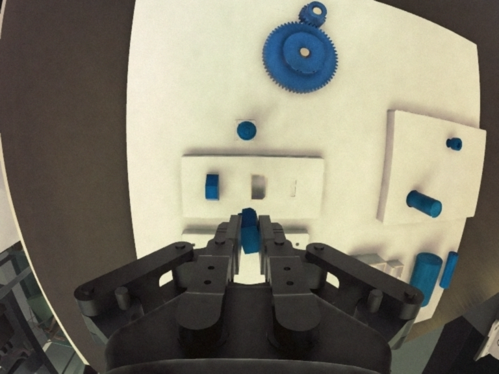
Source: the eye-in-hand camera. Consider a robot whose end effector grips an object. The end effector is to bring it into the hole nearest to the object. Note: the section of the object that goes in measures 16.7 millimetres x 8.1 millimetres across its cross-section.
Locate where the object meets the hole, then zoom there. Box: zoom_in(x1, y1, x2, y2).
zoom_in(180, 150, 290, 260)
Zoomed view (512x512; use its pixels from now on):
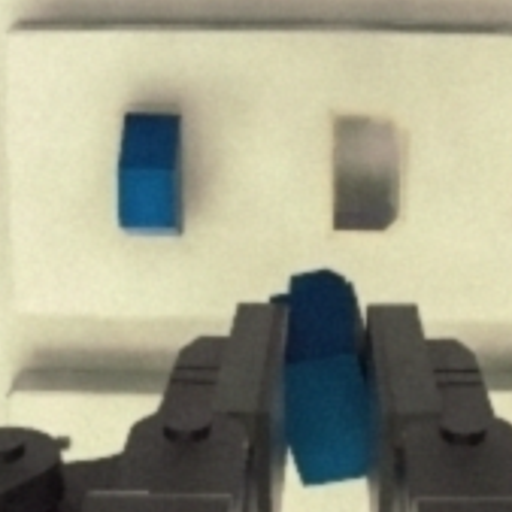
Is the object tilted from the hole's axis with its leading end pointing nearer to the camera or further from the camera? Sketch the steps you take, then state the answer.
Leading end at (328, 316)
20 mm back along its center line: (328, 397)
If it were straight, that would be at (338, 367)
The difference has a component of 28.3 px further from the camera
At about 6.79 px/mm, that's 28.3 / 6.79 = 4.2 mm
Its tail end leans asin(4.2 / 20) = 12° that way, so its leading end points nearer to the camera
Final answer: Nearer
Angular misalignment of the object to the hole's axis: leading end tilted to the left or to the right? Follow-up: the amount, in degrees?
7 degrees right
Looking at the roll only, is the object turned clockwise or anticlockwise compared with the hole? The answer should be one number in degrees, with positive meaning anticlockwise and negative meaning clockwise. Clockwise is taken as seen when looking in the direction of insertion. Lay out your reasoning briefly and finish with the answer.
Across its leading end, its midline runs from (302, 321) to (354, 311)
Matched to the hole, that would run from (301, 315) to (355, 316)
So it's rolled about 14° anticlockwise
Final answer: 14
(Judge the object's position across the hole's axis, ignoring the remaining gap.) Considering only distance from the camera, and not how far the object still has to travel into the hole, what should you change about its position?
Move it closer to the camera
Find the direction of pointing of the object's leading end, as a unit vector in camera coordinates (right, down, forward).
[0.01, -0.45, 0.89]
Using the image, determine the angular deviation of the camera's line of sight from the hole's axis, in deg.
14
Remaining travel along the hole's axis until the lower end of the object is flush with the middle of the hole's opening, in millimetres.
Unclear when looking along the axis: probably 11 to 32 mm. A look from the side would help.
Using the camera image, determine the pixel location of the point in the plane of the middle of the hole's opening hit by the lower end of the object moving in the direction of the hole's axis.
(317, 258)
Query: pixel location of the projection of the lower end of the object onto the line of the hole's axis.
(386, 219)
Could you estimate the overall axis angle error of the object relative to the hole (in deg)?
14
